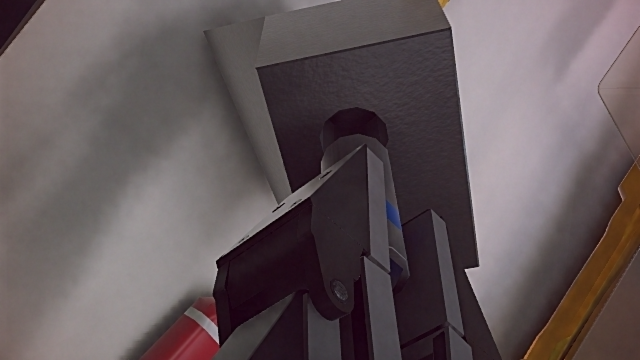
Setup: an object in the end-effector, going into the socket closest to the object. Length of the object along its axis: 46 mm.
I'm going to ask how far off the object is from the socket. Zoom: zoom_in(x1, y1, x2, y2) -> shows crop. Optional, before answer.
zoom_in(250, 50, 410, 210)
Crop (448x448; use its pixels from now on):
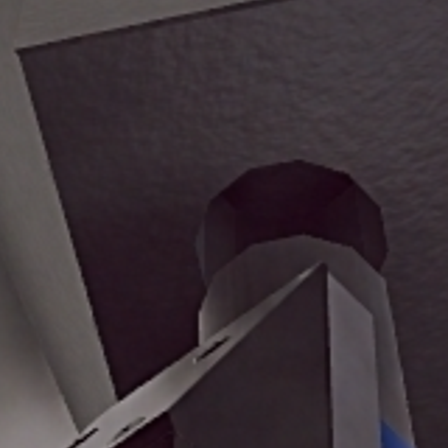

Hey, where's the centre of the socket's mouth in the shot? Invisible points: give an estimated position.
[291, 247]

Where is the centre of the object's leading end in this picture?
[295, 316]

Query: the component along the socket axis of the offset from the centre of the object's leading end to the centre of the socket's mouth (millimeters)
12.9 mm

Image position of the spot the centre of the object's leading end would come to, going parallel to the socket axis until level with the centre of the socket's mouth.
[290, 255]

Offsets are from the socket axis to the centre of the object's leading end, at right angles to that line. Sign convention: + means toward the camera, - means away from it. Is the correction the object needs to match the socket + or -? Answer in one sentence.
The correction is +.

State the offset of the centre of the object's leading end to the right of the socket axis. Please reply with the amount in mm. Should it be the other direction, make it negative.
-0.3
